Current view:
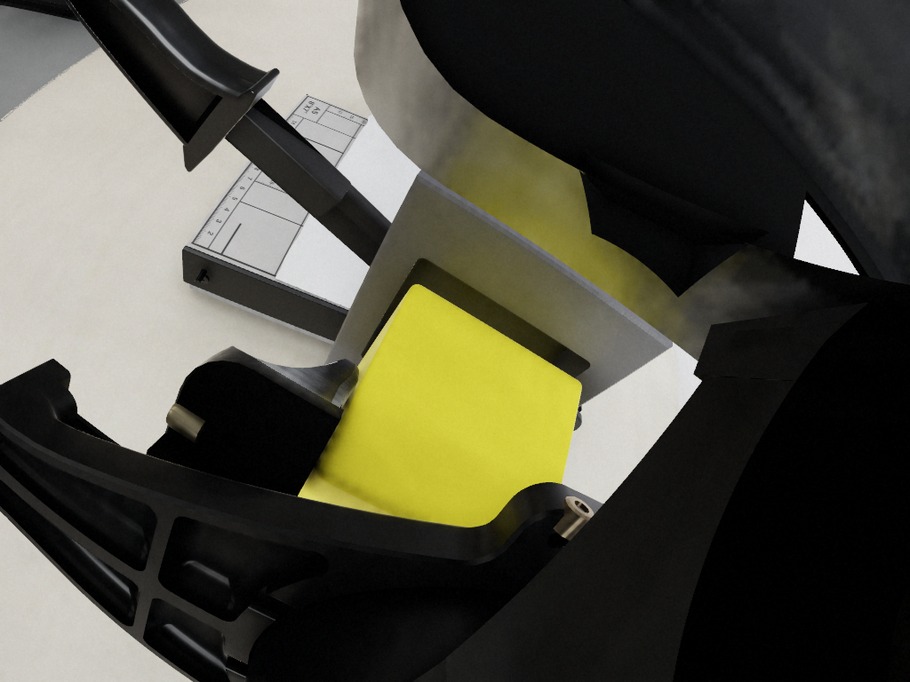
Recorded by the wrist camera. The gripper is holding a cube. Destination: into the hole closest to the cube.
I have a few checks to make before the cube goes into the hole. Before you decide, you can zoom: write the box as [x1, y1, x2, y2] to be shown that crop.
[250, 140, 690, 580]
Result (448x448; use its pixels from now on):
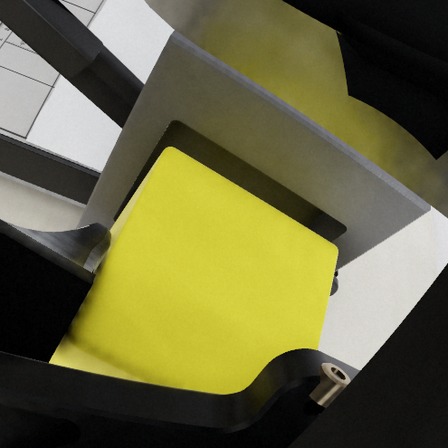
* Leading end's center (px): (213, 237)
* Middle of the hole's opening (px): (217, 224)
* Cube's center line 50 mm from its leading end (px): (160, 373)
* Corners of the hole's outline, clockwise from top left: (173, 117), (350, 228), (248, 298), (111, 220)
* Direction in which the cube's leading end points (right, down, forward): [0.31, -0.75, 0.58]
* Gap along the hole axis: 3 mm
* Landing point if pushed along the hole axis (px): (216, 230)
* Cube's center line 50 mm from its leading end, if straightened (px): (159, 370)
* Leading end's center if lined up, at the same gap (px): (215, 230)
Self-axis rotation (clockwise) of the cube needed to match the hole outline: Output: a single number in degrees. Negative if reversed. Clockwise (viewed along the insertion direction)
-1
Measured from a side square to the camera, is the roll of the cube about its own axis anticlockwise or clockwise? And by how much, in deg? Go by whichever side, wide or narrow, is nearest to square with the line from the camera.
Clockwise, 16 degrees
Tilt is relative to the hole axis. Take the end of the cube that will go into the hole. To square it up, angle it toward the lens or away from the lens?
Away from the lens
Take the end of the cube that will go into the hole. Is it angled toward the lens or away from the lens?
Toward the lens
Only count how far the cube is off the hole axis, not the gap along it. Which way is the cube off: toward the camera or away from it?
Away from the camera, 4 mm.
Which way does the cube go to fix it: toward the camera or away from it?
Toward the camera, 4 mm.
